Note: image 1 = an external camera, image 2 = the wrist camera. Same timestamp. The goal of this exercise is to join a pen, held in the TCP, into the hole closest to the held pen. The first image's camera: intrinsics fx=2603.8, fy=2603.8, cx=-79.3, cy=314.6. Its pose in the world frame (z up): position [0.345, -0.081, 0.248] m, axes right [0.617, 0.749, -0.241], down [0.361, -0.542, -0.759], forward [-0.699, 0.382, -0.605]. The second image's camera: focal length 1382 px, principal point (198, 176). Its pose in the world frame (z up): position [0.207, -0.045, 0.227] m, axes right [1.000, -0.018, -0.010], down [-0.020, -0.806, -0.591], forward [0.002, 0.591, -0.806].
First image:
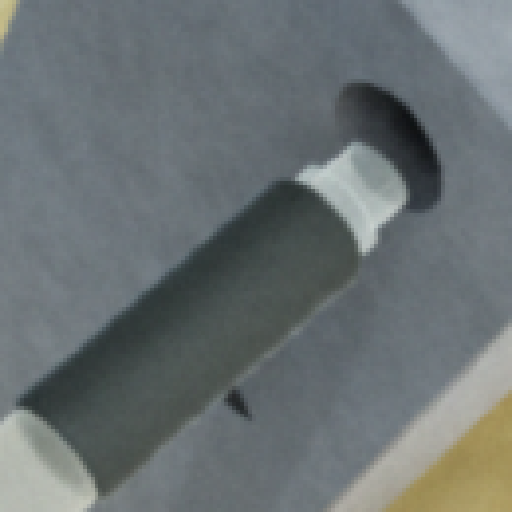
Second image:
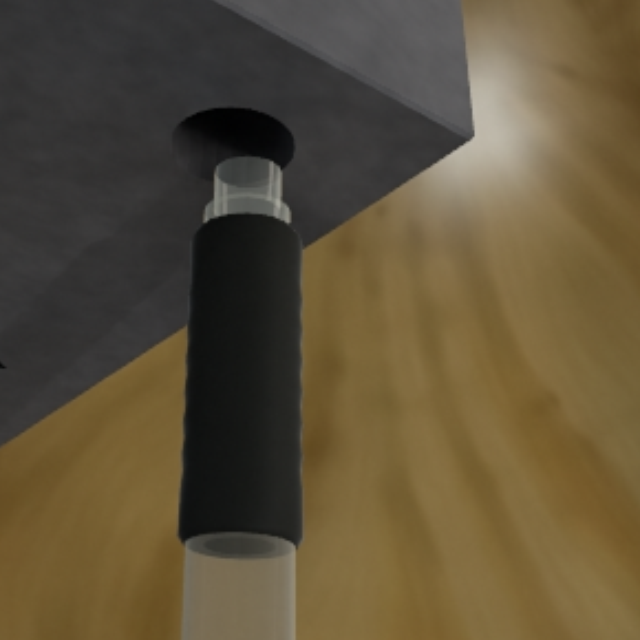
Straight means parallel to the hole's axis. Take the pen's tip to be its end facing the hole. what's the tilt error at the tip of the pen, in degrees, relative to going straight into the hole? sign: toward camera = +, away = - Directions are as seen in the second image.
+7.9°
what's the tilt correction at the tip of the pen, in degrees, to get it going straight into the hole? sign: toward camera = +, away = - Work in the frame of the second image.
-7.9°
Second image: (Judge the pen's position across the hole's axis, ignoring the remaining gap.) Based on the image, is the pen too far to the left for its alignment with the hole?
No
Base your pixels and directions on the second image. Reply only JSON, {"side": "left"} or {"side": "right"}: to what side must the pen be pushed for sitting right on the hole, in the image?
{"side": "left"}
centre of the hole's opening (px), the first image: (387, 147)
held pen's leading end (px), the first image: (377, 174)
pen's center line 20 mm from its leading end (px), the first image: (207, 322)
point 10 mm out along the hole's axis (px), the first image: (301, 207)
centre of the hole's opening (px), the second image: (231, 147)
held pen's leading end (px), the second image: (248, 172)
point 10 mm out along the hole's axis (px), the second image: (229, 229)
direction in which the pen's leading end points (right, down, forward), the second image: [0.04, -0.88, 0.47]
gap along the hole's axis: 2.9 mm
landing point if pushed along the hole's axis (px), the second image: (248, 149)
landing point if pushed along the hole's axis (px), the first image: (402, 157)
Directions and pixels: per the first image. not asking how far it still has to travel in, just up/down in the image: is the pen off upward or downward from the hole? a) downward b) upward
a
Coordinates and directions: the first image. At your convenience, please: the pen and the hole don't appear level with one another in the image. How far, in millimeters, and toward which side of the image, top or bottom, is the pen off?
Toward the bottom, 1.4 mm
